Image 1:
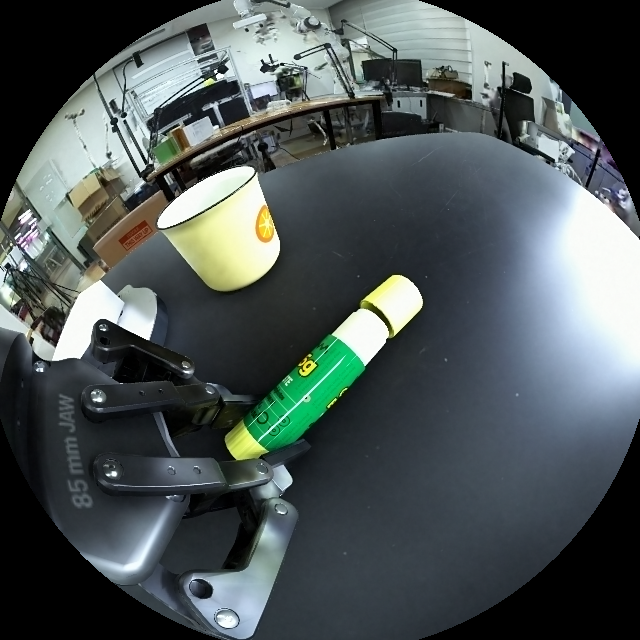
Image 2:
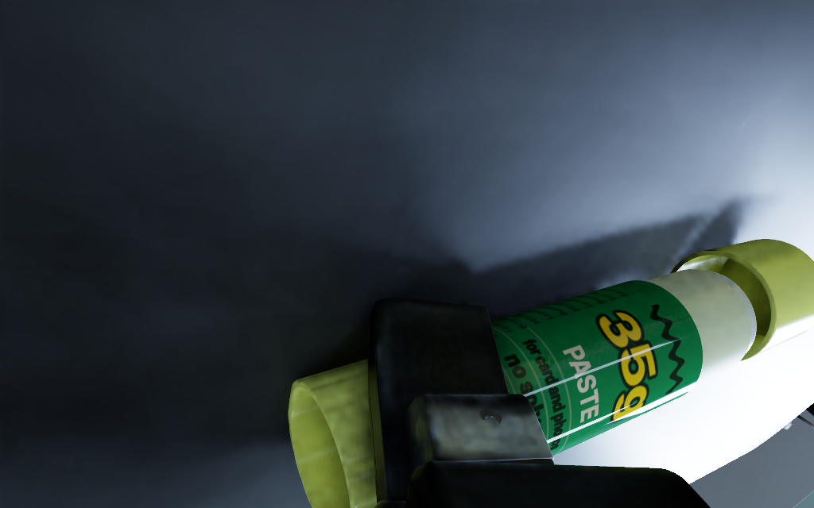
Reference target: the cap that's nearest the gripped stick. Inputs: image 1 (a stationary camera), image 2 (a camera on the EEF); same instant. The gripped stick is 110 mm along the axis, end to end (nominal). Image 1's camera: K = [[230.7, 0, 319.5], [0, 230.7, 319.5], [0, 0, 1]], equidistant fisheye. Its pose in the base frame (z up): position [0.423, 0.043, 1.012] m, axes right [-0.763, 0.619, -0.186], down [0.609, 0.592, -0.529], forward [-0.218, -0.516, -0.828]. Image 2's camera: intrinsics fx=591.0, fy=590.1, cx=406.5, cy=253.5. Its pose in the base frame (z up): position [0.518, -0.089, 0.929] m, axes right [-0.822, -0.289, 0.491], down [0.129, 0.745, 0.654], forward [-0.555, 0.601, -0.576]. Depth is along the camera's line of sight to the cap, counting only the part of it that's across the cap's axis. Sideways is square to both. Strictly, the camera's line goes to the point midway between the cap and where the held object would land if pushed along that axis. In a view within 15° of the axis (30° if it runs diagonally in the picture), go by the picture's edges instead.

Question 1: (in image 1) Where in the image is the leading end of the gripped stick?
(373, 323)
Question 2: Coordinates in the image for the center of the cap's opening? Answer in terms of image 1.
(376, 319)
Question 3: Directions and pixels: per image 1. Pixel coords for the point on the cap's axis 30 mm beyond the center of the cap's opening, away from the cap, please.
(340, 350)
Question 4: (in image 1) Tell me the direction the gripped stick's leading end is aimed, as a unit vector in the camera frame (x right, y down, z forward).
[0.69, -0.68, 0.24]
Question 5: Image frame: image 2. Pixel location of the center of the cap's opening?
(715, 306)
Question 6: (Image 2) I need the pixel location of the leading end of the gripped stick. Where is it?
(710, 316)
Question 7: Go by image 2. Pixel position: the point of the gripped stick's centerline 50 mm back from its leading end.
(571, 368)
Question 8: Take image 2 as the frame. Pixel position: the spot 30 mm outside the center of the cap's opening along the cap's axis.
(647, 328)
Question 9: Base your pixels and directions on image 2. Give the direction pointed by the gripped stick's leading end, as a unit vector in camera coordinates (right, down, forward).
[0.86, -0.18, 0.48]
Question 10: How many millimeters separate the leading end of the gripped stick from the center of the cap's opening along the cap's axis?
3.7 mm
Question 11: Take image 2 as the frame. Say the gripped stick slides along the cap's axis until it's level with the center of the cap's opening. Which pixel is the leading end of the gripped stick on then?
(717, 313)
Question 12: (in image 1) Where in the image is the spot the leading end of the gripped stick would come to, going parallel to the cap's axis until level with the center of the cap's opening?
(377, 319)
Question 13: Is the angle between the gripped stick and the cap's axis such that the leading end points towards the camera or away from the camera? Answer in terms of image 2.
Towards
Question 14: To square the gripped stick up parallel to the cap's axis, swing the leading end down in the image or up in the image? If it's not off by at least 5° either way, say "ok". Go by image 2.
ok
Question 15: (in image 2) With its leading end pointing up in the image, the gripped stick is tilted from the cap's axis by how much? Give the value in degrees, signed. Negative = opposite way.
1
